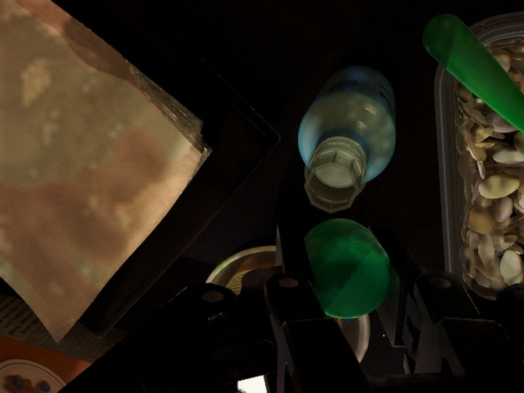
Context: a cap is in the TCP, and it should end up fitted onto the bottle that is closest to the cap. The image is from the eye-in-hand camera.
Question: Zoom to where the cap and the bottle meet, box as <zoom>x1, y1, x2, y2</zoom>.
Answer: <zoom>230, 120, 460, 350</zoom>
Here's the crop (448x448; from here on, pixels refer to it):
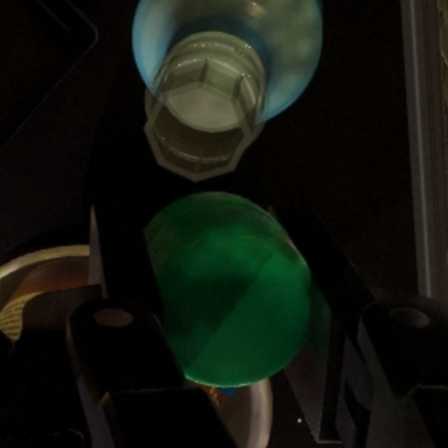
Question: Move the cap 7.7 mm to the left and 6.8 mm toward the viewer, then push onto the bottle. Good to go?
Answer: Not yet. Tilt the cap's tail end 13 deg to the left and 11 deg away from the viewer, pivoting on its leading end. Then make that move, and push it straight on.
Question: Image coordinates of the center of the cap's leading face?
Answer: [209, 266]
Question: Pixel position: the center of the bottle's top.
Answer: [197, 132]
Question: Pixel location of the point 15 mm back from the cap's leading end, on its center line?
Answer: [227, 302]
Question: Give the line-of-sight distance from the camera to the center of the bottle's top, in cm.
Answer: 19.7 cm
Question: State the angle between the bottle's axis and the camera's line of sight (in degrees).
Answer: 22 deg
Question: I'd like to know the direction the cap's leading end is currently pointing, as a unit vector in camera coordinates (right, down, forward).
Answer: [-0.04, -0.24, 0.97]
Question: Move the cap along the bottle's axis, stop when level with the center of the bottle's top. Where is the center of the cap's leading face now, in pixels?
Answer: [228, 173]
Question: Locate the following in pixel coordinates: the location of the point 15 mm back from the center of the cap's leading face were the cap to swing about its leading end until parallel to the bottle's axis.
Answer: [199, 314]
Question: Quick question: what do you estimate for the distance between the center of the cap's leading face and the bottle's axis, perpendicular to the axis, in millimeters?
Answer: 10.3 mm
